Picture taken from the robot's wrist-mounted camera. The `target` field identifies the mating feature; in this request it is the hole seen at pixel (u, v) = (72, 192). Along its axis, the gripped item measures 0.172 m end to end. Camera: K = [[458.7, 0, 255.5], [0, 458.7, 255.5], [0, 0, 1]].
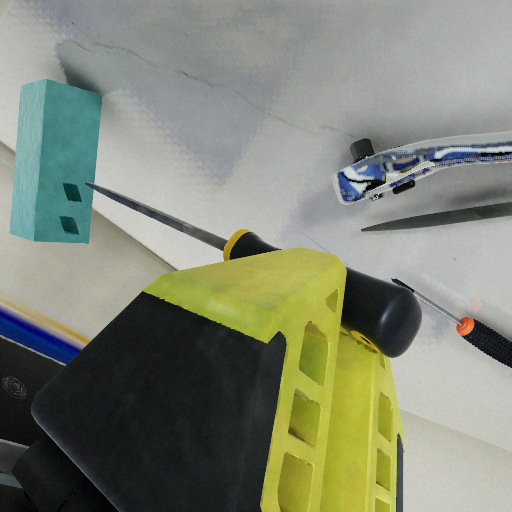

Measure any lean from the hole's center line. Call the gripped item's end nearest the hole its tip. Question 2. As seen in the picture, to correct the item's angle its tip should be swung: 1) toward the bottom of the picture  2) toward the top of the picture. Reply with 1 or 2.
1
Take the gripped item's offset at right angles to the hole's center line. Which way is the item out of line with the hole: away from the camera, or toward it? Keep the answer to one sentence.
It is out of line toward the camera.
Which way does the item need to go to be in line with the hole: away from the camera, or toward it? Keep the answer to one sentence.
It needs to go away from the camera.
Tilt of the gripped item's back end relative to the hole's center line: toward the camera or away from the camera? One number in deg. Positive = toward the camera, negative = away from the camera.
+2
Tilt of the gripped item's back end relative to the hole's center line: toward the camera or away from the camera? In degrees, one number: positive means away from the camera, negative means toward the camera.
-2
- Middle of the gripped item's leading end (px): (85, 182)
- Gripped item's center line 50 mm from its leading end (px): (137, 206)
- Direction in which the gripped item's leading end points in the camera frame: [-0.67, -0.30, 0.68]
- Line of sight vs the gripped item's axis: 25°
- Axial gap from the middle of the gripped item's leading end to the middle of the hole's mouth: 24.6 mm
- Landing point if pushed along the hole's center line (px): (63, 180)
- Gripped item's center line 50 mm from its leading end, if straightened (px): (143, 188)
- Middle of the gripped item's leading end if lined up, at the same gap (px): (94, 195)
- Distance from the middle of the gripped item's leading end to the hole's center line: 7.3 mm
